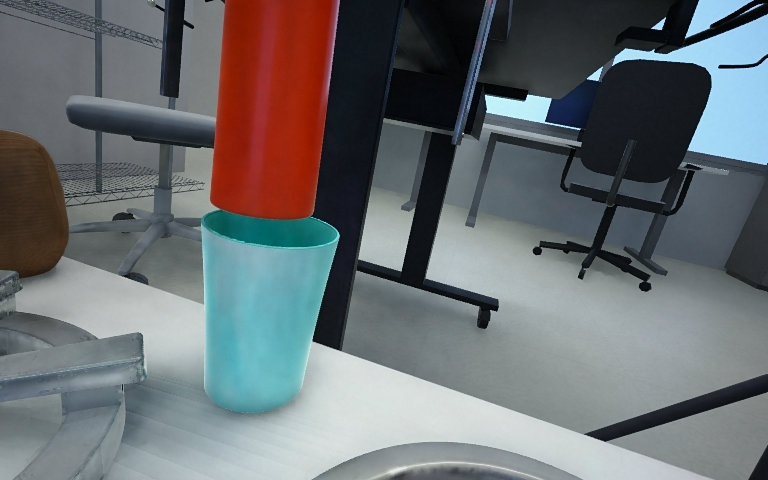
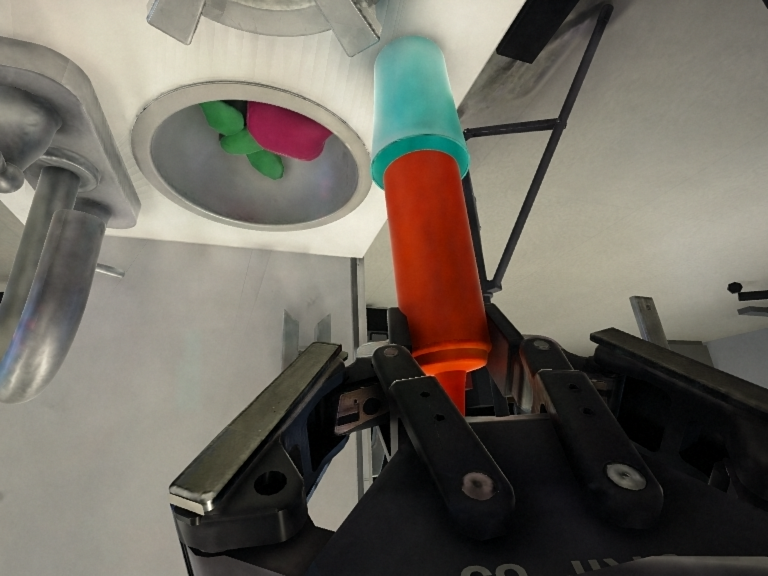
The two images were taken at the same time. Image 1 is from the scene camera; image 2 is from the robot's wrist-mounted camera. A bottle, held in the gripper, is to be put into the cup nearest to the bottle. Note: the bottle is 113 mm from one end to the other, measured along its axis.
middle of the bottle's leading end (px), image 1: (263, 208)
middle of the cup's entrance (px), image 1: (274, 225)
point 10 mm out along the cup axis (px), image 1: (277, 198)
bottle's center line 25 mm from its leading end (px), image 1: (271, 137)
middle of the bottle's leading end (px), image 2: (420, 174)
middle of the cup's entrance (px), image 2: (419, 169)
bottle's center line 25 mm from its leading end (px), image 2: (427, 219)
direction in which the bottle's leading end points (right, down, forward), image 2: [-0.09, -0.93, 0.37]
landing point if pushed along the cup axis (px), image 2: (419, 163)
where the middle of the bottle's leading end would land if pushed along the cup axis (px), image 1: (261, 223)

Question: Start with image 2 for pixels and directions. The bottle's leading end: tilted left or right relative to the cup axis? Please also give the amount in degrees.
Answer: 2 degrees left

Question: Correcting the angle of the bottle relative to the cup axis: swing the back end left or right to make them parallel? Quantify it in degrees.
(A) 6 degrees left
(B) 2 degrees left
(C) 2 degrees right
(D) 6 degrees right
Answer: B

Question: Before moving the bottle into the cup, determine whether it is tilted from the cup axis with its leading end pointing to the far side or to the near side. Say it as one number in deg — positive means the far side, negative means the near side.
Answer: 0

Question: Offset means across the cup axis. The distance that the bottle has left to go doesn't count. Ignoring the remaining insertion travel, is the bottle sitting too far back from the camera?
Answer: No.

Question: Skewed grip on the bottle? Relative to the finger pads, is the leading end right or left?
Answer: left
